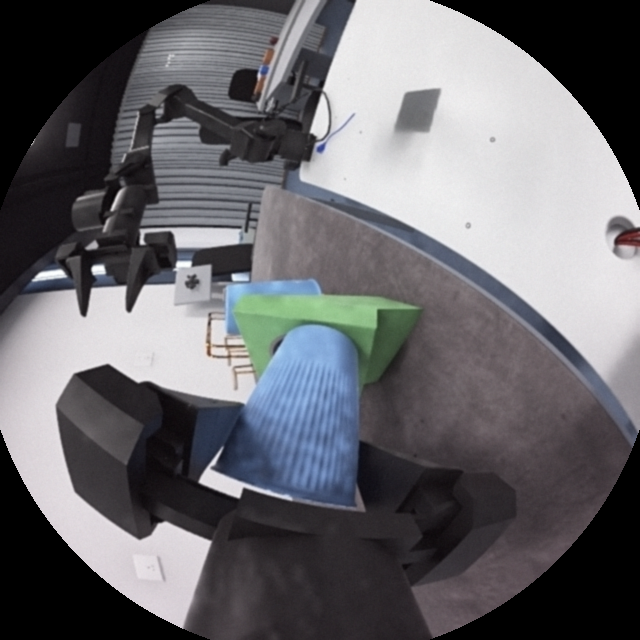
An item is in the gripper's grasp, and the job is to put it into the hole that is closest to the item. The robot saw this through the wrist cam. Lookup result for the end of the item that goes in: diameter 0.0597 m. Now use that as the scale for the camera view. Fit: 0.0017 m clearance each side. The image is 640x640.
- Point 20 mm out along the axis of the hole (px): (302, 381)
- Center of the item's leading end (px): (320, 350)

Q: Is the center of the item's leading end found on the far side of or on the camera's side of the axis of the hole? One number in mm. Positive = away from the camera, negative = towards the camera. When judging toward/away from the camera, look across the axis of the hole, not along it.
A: -22

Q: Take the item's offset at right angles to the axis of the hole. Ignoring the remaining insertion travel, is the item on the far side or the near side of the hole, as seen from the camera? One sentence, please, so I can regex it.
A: It is on the near side.
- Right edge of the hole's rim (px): (344, 370)
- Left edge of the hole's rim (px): (273, 351)

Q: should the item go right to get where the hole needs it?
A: no

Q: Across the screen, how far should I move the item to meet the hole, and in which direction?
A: 7 mm to the left
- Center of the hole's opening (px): (308, 361)
